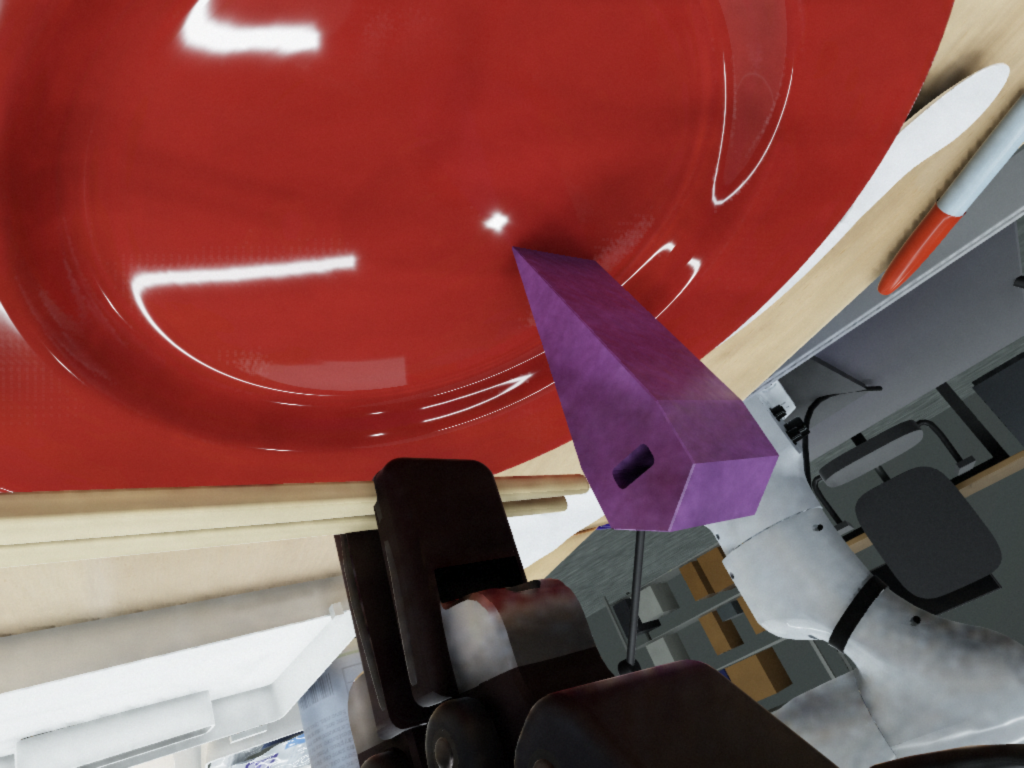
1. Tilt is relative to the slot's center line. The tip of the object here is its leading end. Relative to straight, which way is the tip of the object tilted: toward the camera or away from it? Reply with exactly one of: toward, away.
away

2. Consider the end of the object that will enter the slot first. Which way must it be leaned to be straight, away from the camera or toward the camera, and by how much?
Toward the camera, 2°

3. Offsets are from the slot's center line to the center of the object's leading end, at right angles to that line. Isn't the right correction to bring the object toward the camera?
Yes

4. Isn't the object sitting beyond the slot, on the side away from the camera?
Yes

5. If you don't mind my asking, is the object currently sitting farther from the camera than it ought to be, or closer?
farther

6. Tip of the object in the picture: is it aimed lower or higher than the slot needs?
lower

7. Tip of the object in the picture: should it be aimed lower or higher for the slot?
higher

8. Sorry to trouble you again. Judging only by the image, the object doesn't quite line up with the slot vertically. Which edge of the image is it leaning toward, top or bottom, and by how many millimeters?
Bottom, 4 mm

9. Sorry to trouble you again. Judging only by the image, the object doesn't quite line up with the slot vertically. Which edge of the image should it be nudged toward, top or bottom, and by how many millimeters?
Top, 4 mm

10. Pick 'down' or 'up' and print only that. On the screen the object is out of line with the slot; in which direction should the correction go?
up
